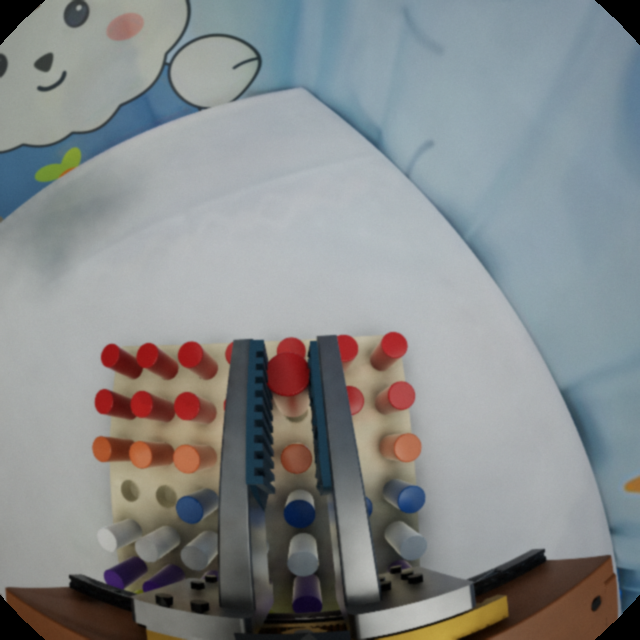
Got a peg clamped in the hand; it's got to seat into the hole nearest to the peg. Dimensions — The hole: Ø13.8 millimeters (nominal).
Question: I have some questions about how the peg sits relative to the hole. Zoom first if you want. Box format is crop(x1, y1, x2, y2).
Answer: crop(240, 330, 340, 430)
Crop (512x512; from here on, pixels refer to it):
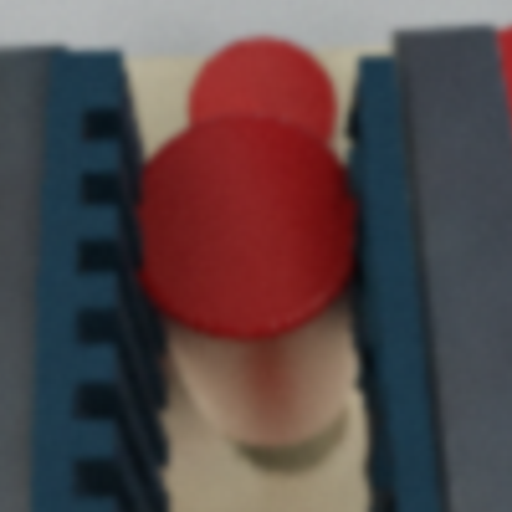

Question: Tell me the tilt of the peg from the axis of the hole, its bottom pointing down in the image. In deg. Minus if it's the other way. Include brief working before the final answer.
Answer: Bottom at [271, 365]
30 mm back along its center line: [252, 269]
If it were straight, that would be at [253, 306]
The difference has a component of 37.4 px up in the image
At about 14.85 px/mm, that's 37.4 / 14.85 = 2.5 mm
Its back end leans asin(2.5 / 30) = 5° that way, so its bottom points down in the image
Final answer: 5

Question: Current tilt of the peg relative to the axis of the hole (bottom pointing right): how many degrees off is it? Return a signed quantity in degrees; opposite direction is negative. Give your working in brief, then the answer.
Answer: Bottom at [271, 365]
30 mm back along its center line: [252, 269]
If it were straight, that would be at [253, 306]
The difference has a component of 2.1 px left
At about 15.19 px/mm, that's 2.1 / 15.19 = 0.1 mm
Its back end leans asin(0.1 / 30) = 0° that way
Final answer: 0

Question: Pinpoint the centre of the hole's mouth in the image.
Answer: [283, 410]

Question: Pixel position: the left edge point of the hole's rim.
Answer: [219, 408]

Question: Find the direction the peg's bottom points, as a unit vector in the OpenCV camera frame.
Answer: [-0.05, 0.47, 0.88]

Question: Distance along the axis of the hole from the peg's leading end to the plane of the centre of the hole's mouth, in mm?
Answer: Unclear when looking along the axis: roughly 28 to 46 mm. A look from the side would settle it.

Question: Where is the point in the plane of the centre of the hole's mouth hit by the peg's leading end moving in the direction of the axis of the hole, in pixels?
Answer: [285, 410]
